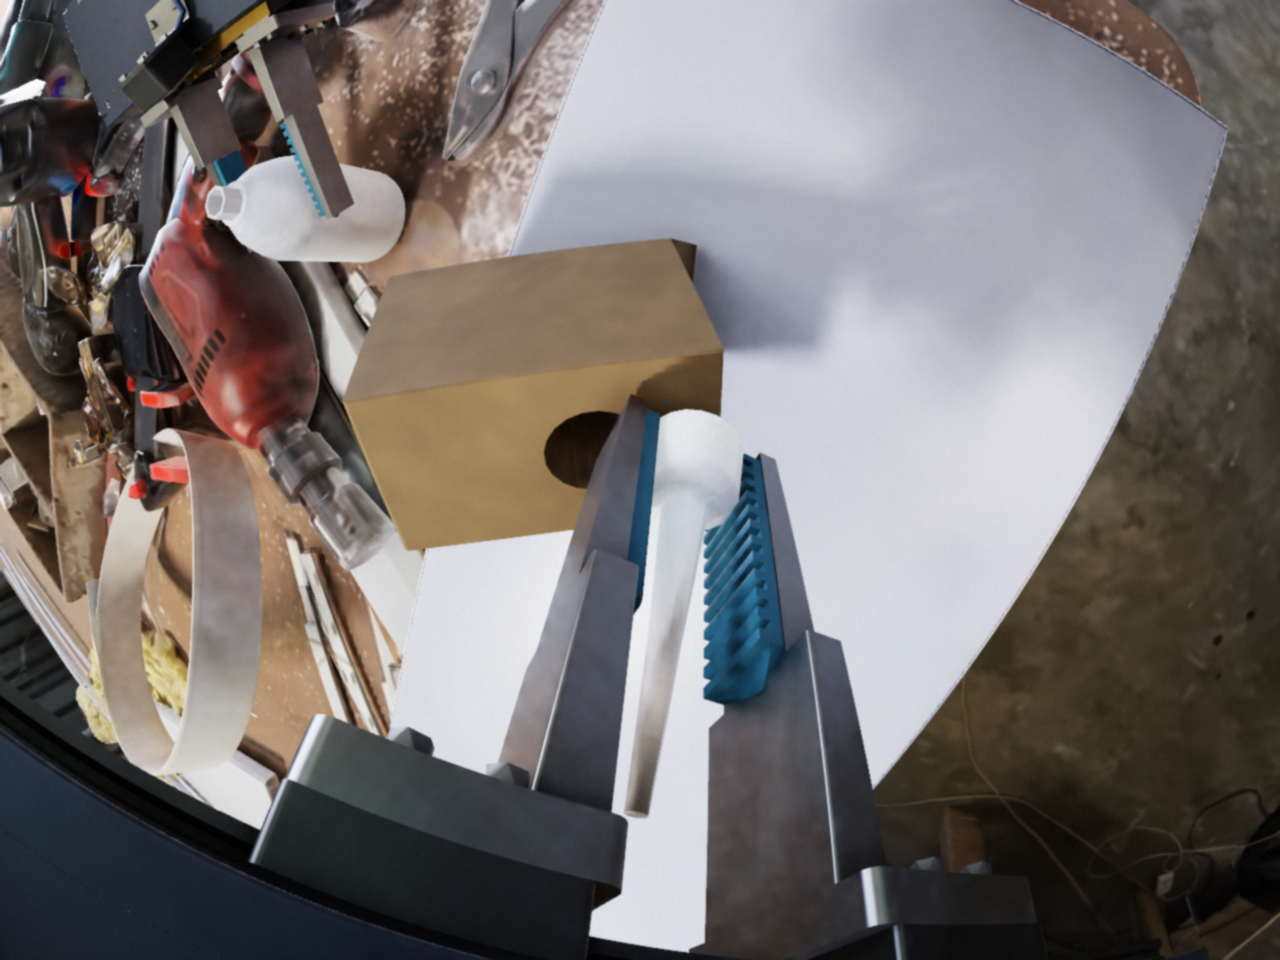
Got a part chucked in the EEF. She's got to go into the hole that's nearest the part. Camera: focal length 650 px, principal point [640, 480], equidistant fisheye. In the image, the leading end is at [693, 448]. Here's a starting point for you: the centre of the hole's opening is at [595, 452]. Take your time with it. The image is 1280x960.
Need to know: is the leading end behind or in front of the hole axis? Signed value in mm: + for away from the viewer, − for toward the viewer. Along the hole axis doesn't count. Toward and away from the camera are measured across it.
-1.9
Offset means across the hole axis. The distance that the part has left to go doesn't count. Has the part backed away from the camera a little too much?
No
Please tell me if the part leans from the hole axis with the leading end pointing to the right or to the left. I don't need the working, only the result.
right
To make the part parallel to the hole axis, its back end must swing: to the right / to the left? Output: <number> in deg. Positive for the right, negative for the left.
17
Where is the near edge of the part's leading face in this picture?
[687, 408]
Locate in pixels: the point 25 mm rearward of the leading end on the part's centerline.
[678, 547]
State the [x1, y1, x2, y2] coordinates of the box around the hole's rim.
[544, 411, 646, 489]
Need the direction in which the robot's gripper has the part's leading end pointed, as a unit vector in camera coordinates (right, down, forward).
[0.15, -0.70, 0.70]
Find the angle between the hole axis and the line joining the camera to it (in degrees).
41°
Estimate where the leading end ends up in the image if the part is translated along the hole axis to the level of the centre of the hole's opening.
[685, 424]
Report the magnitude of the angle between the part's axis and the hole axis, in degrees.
17°
